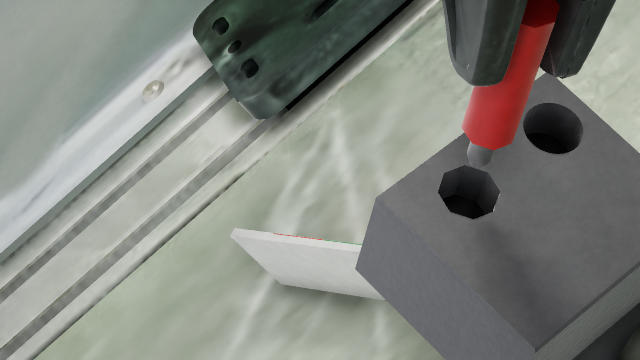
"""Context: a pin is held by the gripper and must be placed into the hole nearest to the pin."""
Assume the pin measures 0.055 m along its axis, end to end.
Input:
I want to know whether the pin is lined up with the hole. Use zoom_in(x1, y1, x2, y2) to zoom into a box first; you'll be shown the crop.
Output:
zoom_in(370, 0, 590, 220)
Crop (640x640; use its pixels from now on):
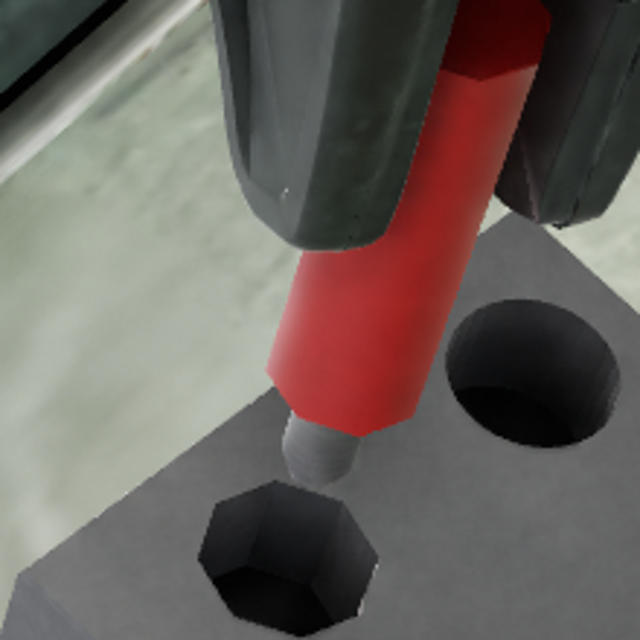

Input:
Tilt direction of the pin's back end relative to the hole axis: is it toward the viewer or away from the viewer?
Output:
away

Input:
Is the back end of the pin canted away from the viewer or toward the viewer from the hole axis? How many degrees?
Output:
away, 4°

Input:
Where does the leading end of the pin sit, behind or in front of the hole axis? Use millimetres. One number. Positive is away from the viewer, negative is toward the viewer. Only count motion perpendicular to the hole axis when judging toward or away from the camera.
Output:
1.4

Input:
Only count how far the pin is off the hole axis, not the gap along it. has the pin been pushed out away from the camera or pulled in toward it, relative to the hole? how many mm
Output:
pushed out away from the camera, 1.4 mm
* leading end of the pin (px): (311, 472)
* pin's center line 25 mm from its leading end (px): (377, 275)
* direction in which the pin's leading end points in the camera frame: [-0.13, 0.59, 0.80]
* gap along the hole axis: 10.4 mm
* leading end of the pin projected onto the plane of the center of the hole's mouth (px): (286, 542)
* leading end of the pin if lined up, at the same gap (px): (314, 489)
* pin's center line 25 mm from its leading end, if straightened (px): (377, 294)
